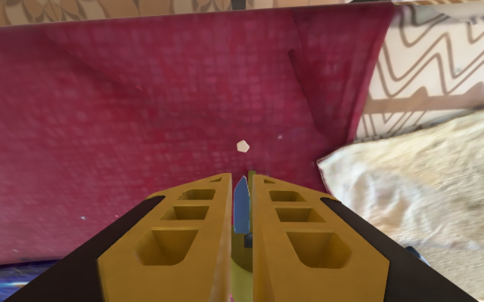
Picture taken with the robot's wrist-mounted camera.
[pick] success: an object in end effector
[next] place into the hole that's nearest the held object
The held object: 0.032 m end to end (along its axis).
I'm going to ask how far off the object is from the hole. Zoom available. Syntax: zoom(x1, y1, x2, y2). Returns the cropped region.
zoom(190, 160, 290, 260)
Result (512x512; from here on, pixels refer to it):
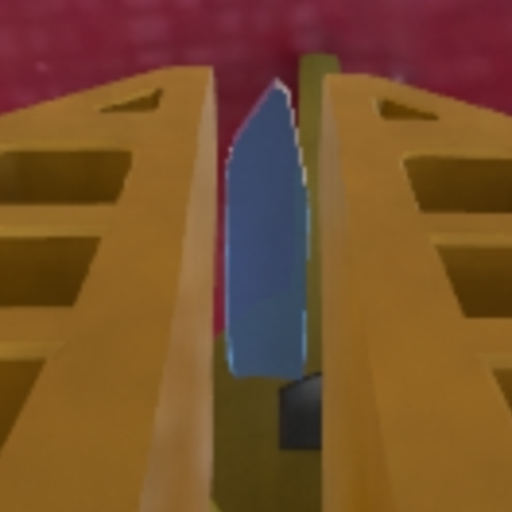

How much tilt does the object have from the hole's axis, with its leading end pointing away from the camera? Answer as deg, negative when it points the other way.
-17

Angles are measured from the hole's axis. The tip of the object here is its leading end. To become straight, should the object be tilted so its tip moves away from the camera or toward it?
It should be tilted so its tip moves away from the camera.

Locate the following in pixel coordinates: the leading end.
x=267, y=370

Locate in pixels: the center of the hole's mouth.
x=344, y=408

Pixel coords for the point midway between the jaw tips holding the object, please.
x=268, y=130

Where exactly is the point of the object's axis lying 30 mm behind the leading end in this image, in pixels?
x=269, y=99

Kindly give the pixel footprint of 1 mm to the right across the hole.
9.3

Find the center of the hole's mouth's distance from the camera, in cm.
10.3 cm

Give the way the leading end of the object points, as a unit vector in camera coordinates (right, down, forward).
[-0.01, 0.98, 0.18]

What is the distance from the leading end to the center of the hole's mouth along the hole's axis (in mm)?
5.5 mm

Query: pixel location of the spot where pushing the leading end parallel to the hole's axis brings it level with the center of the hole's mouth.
x=267, y=404
